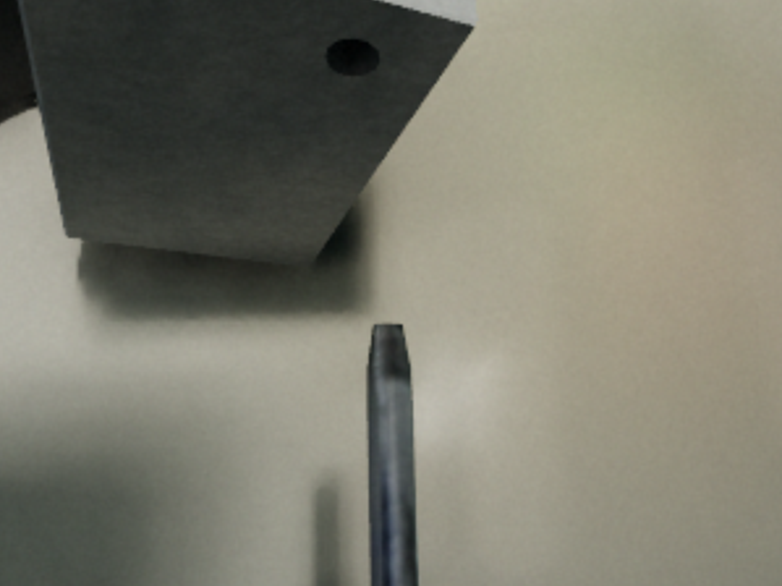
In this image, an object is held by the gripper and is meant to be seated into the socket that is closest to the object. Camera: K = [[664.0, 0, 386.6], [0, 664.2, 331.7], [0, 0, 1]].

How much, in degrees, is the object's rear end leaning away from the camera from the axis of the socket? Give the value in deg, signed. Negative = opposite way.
3

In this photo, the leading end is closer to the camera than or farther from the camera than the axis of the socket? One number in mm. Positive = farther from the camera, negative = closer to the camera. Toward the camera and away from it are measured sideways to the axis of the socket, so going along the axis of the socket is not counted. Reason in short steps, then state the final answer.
Leading end at [388, 324], socket at [352, 58]
Gap along the axis ≈ 29.8 mm
Pushed straight in, it lands at [384, 100]
Its miss has a component of 42.6 px farther from the camera
Scale that way ≈ 5.34 px/mm
Offset = 42.6 / 5.34 = 8.0 mm
Answer: 8.0
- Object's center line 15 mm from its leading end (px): [389, 457]
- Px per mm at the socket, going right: 8.7
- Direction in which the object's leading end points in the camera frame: [-0.01, -0.97, 0.23]
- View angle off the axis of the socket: 51°
